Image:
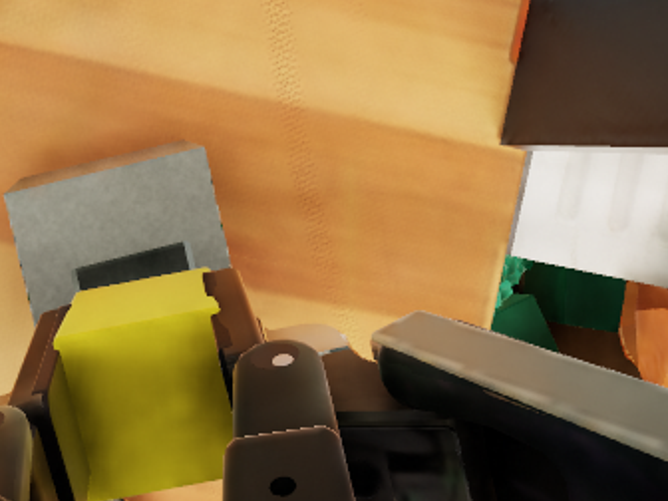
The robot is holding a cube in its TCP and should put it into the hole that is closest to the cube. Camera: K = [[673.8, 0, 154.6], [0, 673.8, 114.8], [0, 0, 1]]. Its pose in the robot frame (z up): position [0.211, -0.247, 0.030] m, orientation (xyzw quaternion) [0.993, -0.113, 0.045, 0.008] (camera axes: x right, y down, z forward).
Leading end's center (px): (155, 345)
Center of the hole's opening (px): (143, 313)
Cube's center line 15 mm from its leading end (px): (154, 374)
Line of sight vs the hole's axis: 17 deg
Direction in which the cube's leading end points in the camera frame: [0.02, -0.02, 1.00]
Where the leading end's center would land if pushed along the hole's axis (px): (145, 310)

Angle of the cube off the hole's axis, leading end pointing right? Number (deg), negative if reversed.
6

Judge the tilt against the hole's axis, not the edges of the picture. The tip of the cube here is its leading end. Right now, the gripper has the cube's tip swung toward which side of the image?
Right

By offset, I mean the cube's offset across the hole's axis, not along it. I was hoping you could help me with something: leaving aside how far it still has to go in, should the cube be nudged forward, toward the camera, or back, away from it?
back

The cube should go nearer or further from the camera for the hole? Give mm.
Further, 0.8 mm.

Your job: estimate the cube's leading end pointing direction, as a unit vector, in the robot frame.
[0.11, -0.01, -0.99]

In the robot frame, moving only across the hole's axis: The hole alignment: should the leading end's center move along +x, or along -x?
-x

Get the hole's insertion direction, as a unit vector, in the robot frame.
[0.00, 0.00, -1.00]

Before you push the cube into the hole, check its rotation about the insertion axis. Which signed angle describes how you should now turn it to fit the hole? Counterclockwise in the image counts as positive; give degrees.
+2°

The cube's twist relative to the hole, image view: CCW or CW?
CW

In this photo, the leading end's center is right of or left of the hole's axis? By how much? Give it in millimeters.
0.8 mm right

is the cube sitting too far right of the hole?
yes

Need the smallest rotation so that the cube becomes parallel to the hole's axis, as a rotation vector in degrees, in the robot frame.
[1, 6, 0]
